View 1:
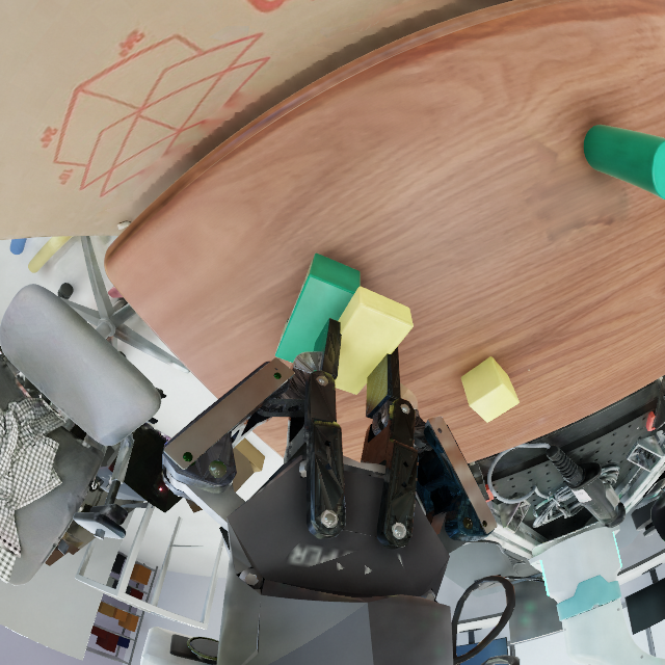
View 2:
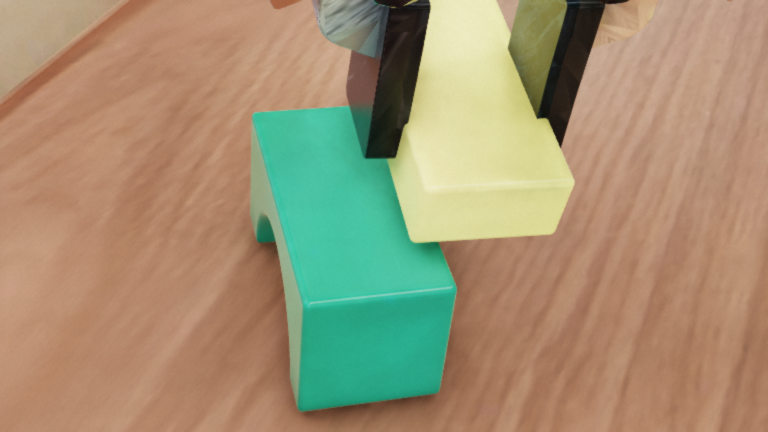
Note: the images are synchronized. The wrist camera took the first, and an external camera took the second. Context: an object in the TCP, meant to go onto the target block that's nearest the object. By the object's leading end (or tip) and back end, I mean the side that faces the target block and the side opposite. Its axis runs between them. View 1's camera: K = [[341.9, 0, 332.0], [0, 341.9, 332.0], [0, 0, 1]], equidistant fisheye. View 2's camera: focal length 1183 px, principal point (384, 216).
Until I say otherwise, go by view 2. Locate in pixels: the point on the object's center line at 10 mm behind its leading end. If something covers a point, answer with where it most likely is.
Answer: (455, 95)
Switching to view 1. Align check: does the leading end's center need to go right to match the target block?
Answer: No
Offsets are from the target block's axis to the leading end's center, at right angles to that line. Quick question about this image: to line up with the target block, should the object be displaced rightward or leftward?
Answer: It should be displaced leftward.
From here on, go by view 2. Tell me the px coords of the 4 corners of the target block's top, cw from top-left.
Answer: (251, 109), (384, 100), (458, 289), (300, 305)
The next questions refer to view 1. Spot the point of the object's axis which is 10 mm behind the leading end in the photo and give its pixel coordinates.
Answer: (357, 349)
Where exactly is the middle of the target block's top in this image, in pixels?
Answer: (313, 328)
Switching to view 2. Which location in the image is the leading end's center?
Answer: (446, 132)
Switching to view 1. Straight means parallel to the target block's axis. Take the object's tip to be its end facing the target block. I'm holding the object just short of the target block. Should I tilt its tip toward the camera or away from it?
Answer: Away from the camera.
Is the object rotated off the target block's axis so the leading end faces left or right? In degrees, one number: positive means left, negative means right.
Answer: -1
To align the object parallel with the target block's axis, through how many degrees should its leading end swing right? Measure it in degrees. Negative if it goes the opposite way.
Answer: -1
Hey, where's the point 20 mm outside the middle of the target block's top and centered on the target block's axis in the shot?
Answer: (309, 350)
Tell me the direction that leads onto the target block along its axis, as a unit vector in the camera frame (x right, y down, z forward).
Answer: [0.07, -0.58, 0.81]
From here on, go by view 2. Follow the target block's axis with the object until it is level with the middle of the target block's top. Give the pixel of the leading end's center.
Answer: (443, 153)
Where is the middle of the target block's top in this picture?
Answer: (346, 192)
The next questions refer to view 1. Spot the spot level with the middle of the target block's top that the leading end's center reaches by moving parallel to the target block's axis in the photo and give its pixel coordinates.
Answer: (358, 330)
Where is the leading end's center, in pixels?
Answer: (358, 336)
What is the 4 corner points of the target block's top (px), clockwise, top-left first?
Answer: (309, 274), (361, 295), (318, 373), (273, 356)
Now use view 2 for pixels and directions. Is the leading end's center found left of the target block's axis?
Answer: No
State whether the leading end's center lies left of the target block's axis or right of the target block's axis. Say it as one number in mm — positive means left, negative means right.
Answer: -18.7
